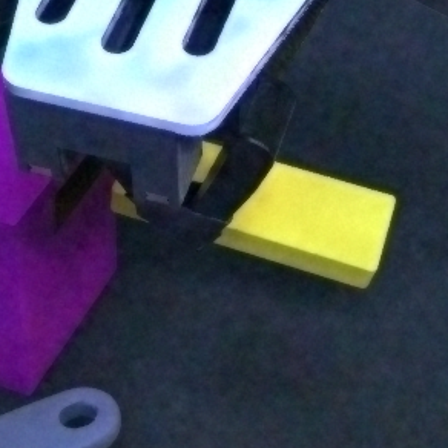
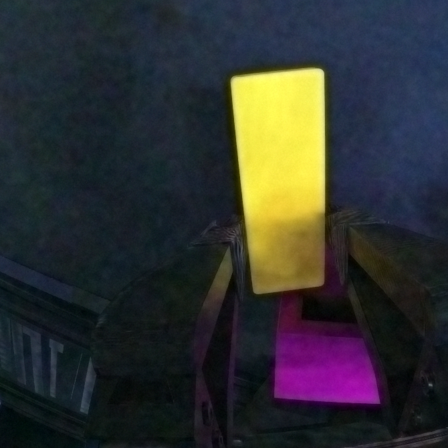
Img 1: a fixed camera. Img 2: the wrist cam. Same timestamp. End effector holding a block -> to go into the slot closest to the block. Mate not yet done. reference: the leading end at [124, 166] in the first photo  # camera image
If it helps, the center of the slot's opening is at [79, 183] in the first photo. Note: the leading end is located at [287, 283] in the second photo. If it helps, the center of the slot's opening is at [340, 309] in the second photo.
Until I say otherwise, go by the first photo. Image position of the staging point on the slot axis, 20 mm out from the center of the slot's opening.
[146, 203]

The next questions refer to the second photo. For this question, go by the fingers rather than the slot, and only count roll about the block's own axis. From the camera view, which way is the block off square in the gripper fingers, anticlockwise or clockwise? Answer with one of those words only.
anticlockwise

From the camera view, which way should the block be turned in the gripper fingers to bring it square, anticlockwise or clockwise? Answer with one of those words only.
clockwise

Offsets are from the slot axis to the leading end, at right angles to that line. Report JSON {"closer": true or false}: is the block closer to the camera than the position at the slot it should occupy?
{"closer": false}

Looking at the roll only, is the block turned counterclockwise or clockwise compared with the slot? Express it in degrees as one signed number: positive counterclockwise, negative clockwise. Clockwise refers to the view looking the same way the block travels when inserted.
12

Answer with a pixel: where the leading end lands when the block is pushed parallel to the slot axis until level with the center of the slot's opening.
[286, 291]

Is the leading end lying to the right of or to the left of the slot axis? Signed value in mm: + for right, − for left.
-20.3

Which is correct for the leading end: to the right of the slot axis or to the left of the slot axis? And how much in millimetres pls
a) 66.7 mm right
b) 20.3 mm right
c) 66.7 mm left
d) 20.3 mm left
d

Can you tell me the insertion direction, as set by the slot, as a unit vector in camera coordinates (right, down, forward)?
[-0.03, 0.82, 0.57]

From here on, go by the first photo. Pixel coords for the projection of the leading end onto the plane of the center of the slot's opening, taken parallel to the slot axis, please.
[111, 162]

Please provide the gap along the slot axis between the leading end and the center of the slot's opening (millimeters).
4.1

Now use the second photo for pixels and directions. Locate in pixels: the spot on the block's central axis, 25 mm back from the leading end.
[283, 224]

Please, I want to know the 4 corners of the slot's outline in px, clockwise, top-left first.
[303, 295], [377, 299], [379, 324], [301, 319]

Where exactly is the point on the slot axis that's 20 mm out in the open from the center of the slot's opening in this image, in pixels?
[347, 268]

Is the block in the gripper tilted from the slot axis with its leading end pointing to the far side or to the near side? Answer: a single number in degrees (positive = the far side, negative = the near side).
-5

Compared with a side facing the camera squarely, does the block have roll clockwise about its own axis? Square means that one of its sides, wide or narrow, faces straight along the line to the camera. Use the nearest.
No

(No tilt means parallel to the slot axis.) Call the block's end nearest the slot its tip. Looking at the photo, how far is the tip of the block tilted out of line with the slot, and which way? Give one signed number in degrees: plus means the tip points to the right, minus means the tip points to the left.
6°

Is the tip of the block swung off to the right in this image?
Yes.

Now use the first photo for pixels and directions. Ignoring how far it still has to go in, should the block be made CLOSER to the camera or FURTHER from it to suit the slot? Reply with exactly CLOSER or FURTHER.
CLOSER

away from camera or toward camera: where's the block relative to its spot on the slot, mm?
away from camera, 19.7 mm

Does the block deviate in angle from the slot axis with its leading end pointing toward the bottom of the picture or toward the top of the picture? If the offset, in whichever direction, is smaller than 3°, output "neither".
neither

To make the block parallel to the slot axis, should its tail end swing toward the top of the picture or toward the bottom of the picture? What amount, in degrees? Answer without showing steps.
0°

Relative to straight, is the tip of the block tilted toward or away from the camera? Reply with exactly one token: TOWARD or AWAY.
TOWARD

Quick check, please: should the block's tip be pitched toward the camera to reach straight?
No

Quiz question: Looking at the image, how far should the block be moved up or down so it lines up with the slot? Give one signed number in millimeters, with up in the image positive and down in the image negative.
-8.2 mm

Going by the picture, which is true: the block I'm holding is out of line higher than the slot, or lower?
higher
